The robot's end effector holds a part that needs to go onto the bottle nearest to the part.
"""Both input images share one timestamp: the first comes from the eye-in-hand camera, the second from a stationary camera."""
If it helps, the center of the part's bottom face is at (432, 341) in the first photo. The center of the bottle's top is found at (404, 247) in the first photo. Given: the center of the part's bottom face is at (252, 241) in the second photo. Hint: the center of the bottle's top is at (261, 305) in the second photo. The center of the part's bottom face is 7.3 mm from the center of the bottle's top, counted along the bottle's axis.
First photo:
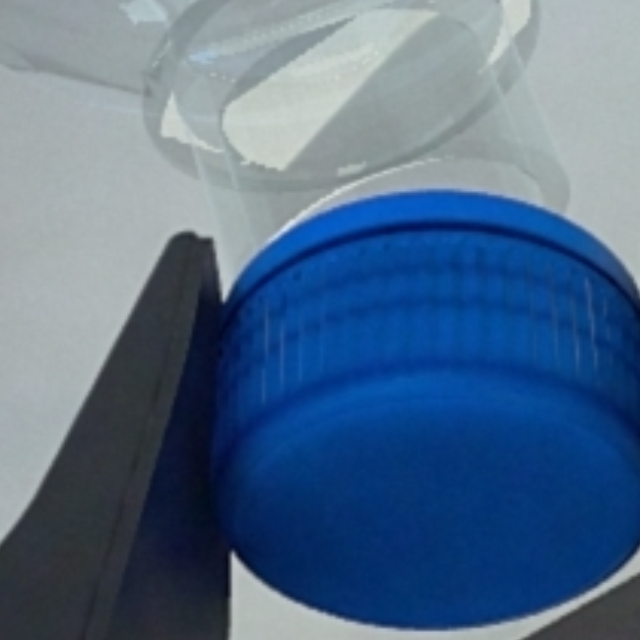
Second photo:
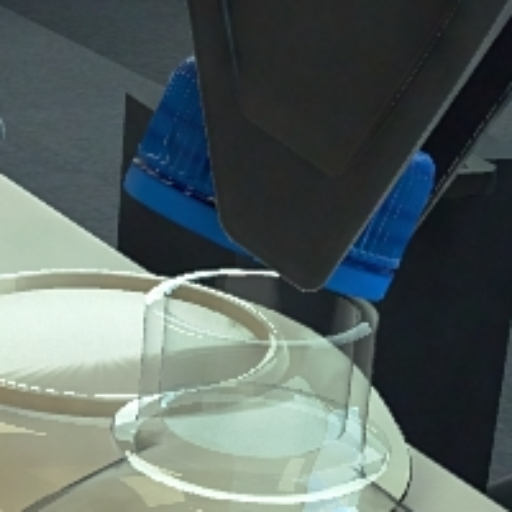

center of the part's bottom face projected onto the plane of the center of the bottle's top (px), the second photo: (246, 302)
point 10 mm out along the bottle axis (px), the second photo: (269, 221)
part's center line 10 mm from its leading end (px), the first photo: (436, 448)
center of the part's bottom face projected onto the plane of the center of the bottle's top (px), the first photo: (403, 259)
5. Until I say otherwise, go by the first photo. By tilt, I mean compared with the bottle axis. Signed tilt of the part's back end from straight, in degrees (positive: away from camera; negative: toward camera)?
-17.9°
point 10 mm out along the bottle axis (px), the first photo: (444, 362)
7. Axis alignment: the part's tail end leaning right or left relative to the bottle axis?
left
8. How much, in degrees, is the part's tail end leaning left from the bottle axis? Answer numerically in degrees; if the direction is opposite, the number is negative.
+12.8
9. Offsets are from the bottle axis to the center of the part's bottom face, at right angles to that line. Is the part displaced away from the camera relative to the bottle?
Yes
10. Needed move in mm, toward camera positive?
1.8 mm
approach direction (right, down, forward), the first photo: [-0.29, -0.87, 0.39]
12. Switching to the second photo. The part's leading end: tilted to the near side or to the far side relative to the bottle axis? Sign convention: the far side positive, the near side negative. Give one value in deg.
-11.0
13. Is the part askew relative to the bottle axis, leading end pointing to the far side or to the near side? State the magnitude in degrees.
11.0° to the near side
